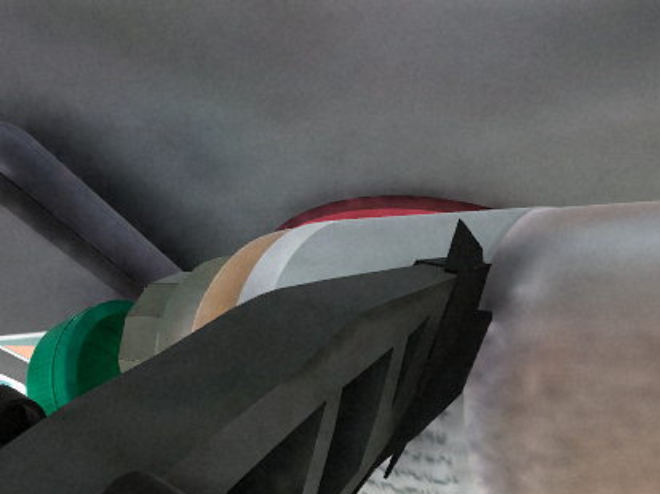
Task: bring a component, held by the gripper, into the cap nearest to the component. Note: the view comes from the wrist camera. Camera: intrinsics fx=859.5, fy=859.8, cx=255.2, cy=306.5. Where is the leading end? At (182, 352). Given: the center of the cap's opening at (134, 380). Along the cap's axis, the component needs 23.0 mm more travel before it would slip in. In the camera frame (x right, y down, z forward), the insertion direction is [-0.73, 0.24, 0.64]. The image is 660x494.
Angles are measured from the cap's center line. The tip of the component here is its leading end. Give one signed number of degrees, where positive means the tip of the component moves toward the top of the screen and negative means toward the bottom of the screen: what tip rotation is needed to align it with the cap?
-14
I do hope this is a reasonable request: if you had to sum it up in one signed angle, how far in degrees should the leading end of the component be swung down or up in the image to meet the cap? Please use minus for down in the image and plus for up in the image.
-14°
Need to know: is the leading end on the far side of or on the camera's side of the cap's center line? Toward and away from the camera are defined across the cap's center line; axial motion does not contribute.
Camera's side
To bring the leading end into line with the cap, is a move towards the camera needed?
No
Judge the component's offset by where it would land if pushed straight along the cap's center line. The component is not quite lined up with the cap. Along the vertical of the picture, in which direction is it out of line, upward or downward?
Upward
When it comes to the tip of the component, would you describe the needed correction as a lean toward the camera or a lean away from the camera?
Toward
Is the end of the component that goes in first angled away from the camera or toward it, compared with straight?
away
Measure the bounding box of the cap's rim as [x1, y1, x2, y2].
[76, 311, 187, 451]
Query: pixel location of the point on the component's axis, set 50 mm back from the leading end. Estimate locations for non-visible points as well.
(368, 367)
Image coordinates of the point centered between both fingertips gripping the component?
(558, 344)
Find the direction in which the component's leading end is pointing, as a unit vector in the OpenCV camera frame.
[-0.73, -0.02, 0.68]
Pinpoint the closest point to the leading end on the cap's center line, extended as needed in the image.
(201, 361)
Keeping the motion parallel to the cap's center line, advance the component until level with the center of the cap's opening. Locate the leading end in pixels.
(116, 371)
